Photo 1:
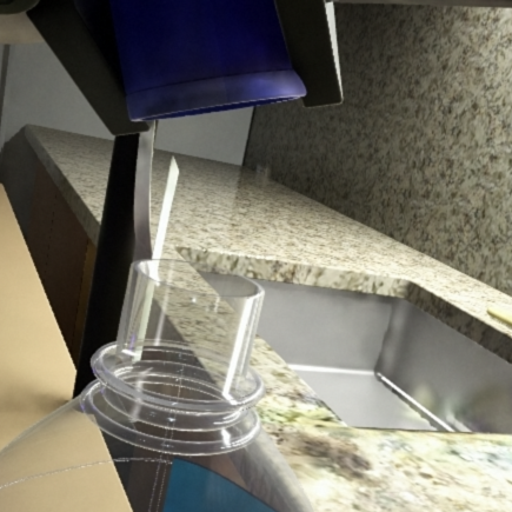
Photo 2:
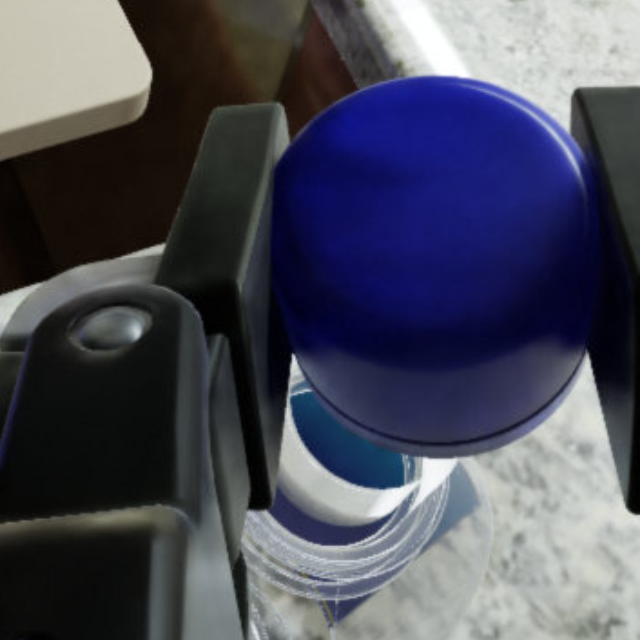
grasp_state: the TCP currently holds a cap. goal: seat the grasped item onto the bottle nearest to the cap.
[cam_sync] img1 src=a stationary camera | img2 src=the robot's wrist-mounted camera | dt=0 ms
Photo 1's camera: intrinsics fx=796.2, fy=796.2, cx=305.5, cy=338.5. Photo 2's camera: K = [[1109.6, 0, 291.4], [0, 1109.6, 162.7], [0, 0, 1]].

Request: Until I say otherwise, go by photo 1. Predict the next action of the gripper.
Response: Tilt the cap's rear end 21° right and 3° towards the camera, pivoting on its lower end. Move the cap 2.1 mm right and 2.0 mm away from the camera. Then guide it straight on.
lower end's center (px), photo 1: [219, 108]
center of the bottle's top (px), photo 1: [198, 277]
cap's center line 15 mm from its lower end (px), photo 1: [204, 17]
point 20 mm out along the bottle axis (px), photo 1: [219, 171]
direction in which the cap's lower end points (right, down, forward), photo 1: [0.14, 0.96, 0.26]
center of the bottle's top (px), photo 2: [372, 405]
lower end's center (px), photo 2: [437, 315]
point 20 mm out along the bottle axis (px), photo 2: [421, 339]
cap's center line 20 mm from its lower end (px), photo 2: [427, 215]
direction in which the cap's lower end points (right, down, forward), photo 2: [0.15, 0.56, 0.82]
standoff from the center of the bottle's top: 30.6 mm
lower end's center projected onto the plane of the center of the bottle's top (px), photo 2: [360, 421]
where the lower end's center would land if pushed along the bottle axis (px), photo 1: [187, 278]
